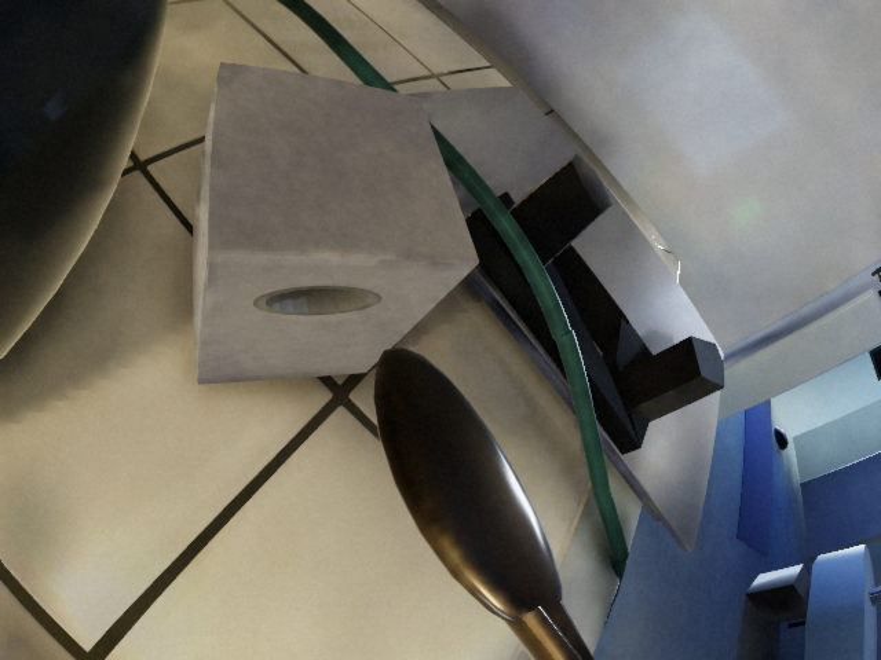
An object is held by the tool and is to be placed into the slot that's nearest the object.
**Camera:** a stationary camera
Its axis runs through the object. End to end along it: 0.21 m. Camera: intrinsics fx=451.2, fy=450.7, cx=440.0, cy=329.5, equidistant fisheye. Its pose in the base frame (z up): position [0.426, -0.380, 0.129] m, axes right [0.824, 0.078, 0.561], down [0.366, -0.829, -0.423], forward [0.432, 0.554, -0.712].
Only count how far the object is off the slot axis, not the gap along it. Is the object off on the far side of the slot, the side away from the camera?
Yes
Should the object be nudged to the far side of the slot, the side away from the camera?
No
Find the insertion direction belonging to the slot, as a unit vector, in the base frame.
[-0.40, 0.92, 0.00]
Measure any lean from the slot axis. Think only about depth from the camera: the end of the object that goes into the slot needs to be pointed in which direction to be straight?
Toward the camera
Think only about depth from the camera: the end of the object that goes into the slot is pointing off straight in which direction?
Away from the camera
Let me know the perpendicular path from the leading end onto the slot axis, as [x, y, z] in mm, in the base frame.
[-11.0, -4.8, -5.0]
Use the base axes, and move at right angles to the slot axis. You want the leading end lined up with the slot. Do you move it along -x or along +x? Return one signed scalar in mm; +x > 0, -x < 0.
-11
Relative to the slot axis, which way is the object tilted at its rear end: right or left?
Right
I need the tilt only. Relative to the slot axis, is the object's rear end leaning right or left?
Right
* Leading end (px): [394, 347]
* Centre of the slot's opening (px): [320, 301]
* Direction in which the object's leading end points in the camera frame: [-0.41, -0.73, 0.55]
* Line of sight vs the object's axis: 56°
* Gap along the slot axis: 13 mm
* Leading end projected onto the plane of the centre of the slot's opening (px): [380, 292]
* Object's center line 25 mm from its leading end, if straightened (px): [424, 469]
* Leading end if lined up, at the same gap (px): [330, 358]
